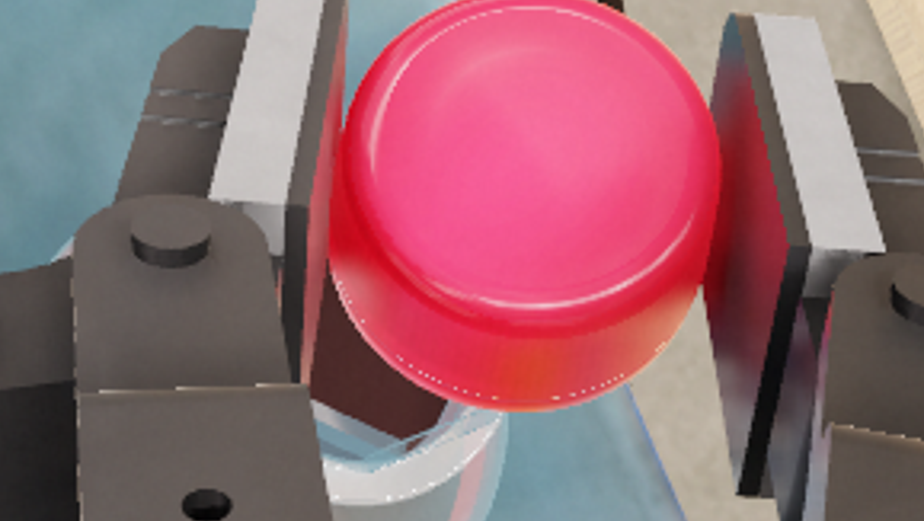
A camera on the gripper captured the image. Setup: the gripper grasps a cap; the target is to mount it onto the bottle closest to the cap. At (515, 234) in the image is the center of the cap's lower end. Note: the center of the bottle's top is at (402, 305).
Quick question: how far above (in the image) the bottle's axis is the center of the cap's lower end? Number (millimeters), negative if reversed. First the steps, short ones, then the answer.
Leading end at (515, 234), bottle at (402, 305)
Gap along the axis ≈ 10.3 mm
Pushed straight on, it lands at (482, 258)
Its miss has a component of 52.2 px up in the image
Scale that way ≈ 11.11 px/mm
Offset = 52.2 / 11.11 = 4.7 mm
Answer: 4.7
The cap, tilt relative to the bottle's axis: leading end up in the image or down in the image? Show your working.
Leading end at (515, 234)
10 mm back along its center line: (526, 186)
If it were straight, that would be at (552, 208)
The difference has a component of 21.0 px up in the image
At about 12.18 px/mm, that's 21.0 / 12.18 = 1.7 mm
Its tail end leans asin(1.7 / 10) = 10° that way, so its leading end points down in the image
Answer: down
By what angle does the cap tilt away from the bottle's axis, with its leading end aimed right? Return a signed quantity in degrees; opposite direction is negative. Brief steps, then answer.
Leading end at (515, 234)
10 mm back along its center line: (526, 186)
If it were straight, that would be at (552, 208)
The difference has a component of 24.5 px left
At about 11.99 px/mm, that's 24.5 / 11.99 = 2.0 mm
Its tail end leans asin(2.0 / 10) = 12° that way, so its leading end points right
Answer: 12
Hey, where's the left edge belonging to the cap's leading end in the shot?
(326, 236)
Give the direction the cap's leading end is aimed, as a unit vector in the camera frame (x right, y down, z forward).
[-0.09, 0.37, 0.92]
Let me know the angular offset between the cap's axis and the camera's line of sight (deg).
23
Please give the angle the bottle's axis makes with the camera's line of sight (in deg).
17
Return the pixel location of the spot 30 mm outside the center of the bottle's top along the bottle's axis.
(499, 234)
